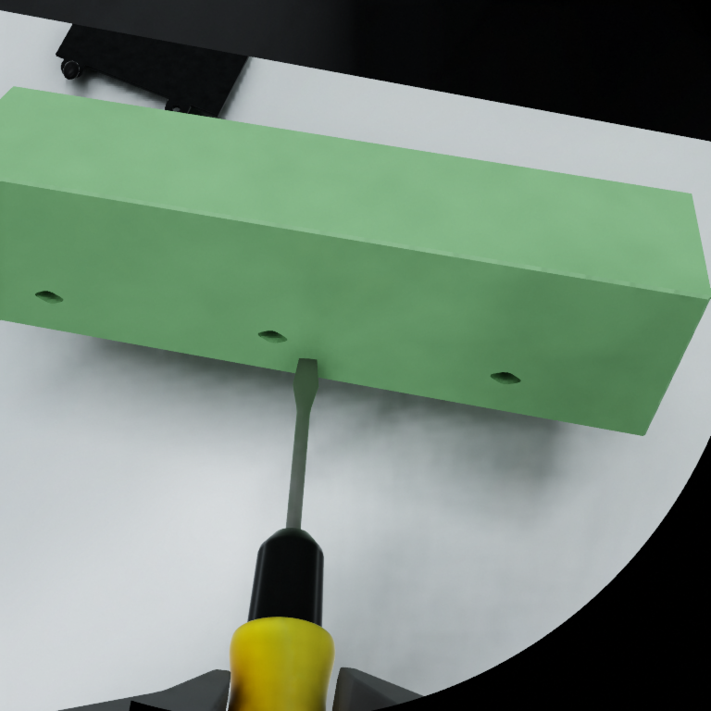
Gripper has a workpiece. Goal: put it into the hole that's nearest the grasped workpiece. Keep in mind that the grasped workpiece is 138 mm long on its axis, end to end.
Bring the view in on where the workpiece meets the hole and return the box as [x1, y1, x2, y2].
[230, 300, 400, 470]
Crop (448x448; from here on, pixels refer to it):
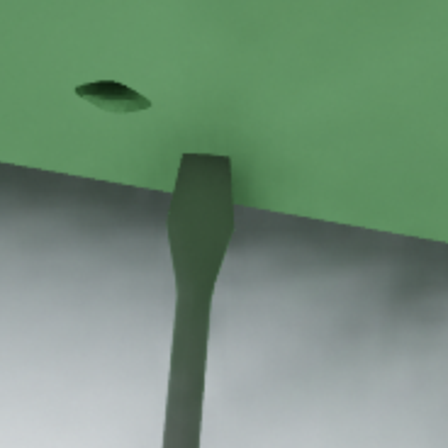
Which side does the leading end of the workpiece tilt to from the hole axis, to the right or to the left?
Left
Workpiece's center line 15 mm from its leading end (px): (194, 290)
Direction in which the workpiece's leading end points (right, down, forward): [0.02, -0.71, 0.71]
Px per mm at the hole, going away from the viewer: 8.4
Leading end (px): (206, 155)
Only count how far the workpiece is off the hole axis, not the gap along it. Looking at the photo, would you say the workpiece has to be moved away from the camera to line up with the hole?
No
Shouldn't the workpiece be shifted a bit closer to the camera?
Yes
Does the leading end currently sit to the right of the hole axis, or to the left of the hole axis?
Right
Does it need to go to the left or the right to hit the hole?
left
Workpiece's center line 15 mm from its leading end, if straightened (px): (165, 285)
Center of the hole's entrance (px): (113, 97)
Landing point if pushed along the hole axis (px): (211, 140)
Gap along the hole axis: 2 mm
